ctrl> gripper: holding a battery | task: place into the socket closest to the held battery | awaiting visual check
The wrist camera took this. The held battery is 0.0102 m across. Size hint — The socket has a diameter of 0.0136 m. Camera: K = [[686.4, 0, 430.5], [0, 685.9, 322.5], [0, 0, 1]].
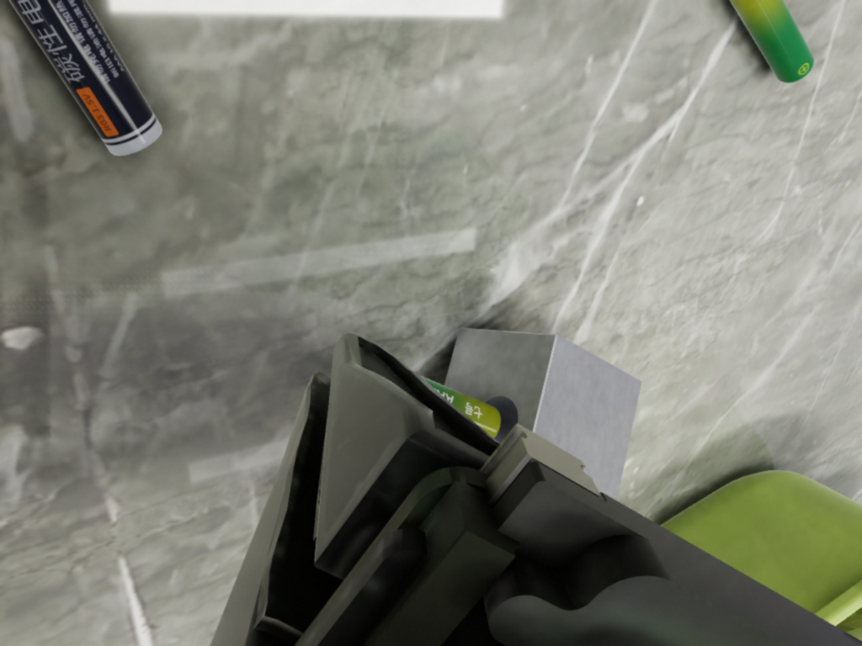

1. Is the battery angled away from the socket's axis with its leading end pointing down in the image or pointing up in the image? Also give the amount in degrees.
Down, 2 degrees

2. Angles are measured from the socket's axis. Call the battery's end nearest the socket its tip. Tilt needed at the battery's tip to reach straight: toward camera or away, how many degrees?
Away, 9°

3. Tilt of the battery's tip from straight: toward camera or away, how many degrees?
Toward, 9°
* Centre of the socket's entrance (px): x=496, y=421
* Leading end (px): x=487, y=425
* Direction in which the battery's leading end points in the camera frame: [0.76, 0.37, 0.54]
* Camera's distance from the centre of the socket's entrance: 18.1 cm
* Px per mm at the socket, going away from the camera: 3.0
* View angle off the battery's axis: 50 degrees
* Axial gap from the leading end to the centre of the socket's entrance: 2.7 mm
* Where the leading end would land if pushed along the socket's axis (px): x=494, y=428
